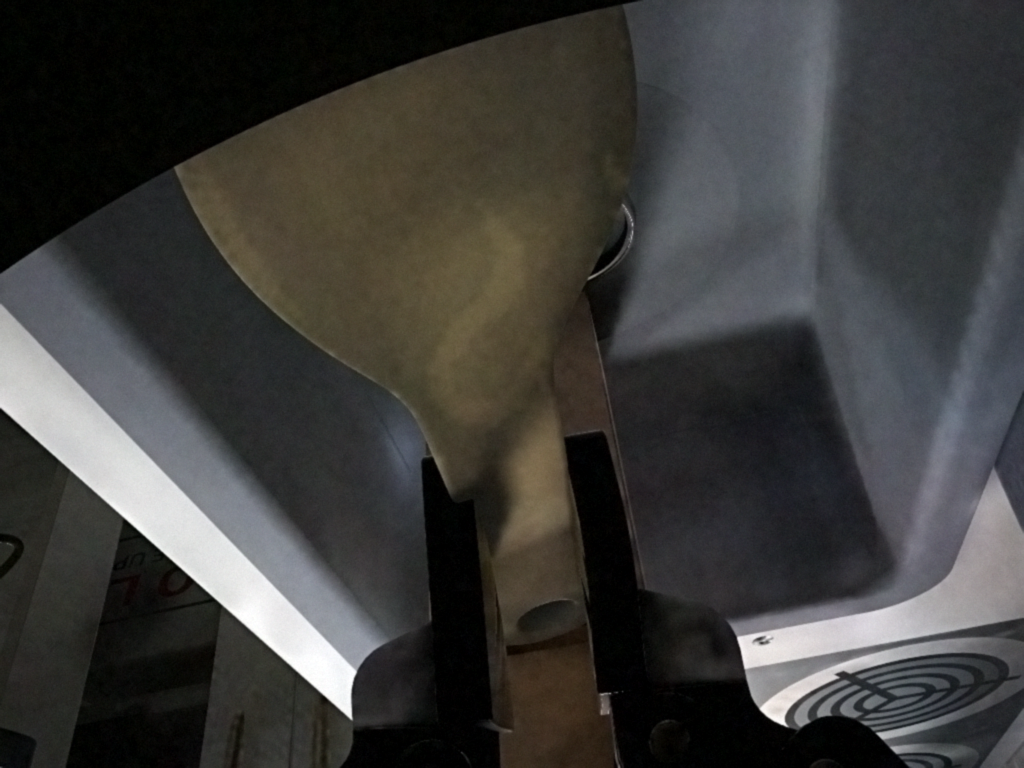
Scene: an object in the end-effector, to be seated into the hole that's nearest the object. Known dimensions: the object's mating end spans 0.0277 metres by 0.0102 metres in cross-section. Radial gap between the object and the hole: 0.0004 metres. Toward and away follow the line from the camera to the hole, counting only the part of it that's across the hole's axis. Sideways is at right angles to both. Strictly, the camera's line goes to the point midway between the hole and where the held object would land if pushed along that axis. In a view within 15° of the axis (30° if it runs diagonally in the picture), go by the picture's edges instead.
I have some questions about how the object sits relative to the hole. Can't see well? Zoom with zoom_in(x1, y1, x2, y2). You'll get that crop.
zoom_in(210, 210, 660, 660)
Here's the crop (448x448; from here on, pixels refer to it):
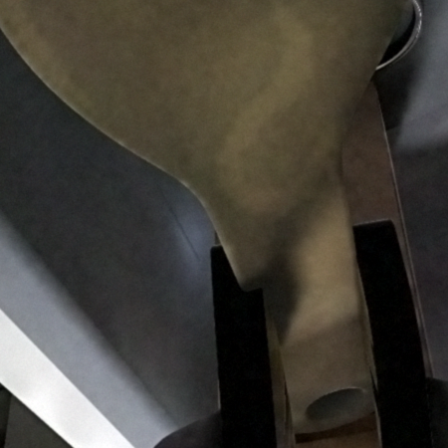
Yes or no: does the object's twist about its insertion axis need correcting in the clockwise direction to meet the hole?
Yes
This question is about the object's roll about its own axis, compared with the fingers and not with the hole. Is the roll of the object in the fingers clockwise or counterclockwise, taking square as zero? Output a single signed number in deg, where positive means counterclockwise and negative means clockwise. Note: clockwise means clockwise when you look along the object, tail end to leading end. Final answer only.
10
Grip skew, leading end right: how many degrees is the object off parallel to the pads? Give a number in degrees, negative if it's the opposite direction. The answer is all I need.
2
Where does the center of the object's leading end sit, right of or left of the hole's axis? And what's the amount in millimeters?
3.5 mm right
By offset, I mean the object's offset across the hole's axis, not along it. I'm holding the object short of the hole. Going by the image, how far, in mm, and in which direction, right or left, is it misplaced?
3.5 mm, right
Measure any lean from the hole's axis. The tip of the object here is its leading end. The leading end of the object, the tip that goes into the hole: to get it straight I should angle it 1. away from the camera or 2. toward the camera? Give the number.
2
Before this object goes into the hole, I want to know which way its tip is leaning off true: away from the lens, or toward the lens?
Away from the lens
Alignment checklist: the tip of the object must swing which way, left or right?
right
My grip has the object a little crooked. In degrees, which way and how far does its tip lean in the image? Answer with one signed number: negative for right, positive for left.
3°
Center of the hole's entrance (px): (323, 414)
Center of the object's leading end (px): (336, 404)
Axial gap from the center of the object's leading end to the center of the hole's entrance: 4.0 mm
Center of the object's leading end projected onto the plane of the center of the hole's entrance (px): (339, 412)
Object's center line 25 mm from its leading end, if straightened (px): (312, 352)
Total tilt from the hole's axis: 7°
